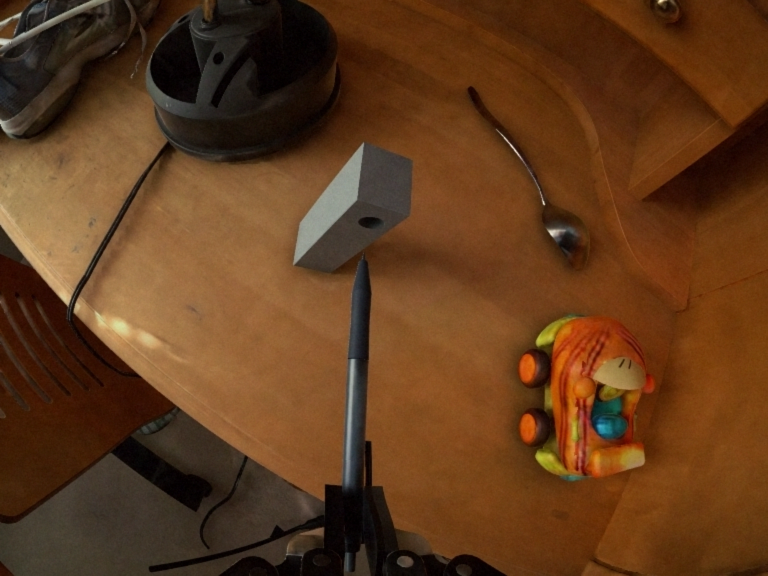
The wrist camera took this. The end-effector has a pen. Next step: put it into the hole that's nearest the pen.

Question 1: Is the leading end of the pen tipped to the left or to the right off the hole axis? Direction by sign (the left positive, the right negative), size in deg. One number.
+2

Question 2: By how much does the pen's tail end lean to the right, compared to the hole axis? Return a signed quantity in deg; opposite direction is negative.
+2

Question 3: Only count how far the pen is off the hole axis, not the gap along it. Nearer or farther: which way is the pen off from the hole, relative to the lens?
Nearer

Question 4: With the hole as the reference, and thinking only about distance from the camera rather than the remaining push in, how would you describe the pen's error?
Closer to the camera than the target

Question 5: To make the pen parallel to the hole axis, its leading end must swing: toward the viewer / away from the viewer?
Toward

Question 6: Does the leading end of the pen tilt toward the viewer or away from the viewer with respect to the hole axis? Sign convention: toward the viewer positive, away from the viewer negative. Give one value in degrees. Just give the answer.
-4

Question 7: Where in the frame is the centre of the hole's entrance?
(371, 223)

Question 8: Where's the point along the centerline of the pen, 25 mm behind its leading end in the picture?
(361, 303)

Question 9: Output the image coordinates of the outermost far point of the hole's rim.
(370, 228)

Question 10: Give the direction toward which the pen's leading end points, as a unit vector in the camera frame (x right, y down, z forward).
[0.03, -0.94, 0.34]

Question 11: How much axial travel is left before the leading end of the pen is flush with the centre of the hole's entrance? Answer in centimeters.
1.65 cm

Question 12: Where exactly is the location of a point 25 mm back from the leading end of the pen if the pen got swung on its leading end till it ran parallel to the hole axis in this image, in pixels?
(359, 304)

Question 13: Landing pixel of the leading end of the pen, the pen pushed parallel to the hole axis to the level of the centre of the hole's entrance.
(367, 220)

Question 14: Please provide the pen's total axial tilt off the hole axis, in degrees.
4°
